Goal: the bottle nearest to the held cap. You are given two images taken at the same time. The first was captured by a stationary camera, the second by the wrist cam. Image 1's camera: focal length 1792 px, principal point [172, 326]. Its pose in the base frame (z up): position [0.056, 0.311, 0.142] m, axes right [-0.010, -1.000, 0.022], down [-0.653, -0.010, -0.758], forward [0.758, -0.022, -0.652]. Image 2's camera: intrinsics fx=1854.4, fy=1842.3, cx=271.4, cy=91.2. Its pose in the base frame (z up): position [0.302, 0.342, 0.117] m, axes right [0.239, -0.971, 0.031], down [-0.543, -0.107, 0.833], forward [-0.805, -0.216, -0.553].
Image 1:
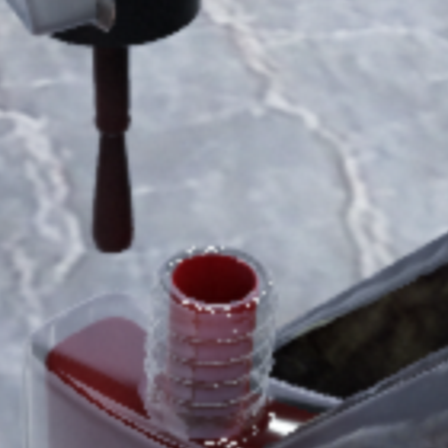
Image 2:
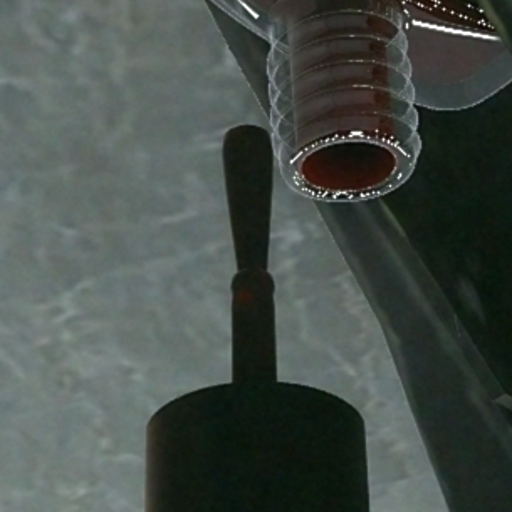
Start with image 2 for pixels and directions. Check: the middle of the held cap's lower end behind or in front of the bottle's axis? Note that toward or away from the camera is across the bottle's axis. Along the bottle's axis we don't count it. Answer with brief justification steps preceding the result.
Image 2: leading end at [247, 132], bottle at [348, 167]
Image 1: leading end at [112, 246], bottle at [214, 278]
Let g be the gap along the axis, d the offset away from image 2's camera, and s the offset to the right in image 2
s ≈ -7.8 mm
In image 2 it looks -3.1 mm out along the axis: 0.86 g + 0.52 d + 0.02 s = -3.1
In image 1 it looks 2.5 mm out along the axis: 0.78 g - 0.6 d + 0.21 s = 2.5
Solving: g = 0.4 mm, d = -6.4 mm
=> In front
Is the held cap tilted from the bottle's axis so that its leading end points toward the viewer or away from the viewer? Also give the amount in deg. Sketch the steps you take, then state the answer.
If it were straight, the held cap would be seen about 58° from end-on
It's seen about 55° from end-on
Its rear end leans 58 - 55 = 3° toward the viewer, so its leading end points away from the viewer
=> Away, 3°
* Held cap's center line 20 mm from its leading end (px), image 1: [108, 55]
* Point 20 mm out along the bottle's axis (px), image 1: [223, 90]
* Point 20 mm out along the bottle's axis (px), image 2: [363, 398]
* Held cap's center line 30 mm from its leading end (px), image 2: [254, 498]
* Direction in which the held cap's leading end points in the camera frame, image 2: [-0.02, -0.81, 0.59]
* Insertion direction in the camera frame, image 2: [-0.03, -0.83, 0.55]
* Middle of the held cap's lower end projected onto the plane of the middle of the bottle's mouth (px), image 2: [247, 129]
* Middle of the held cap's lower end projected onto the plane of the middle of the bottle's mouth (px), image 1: [112, 249]
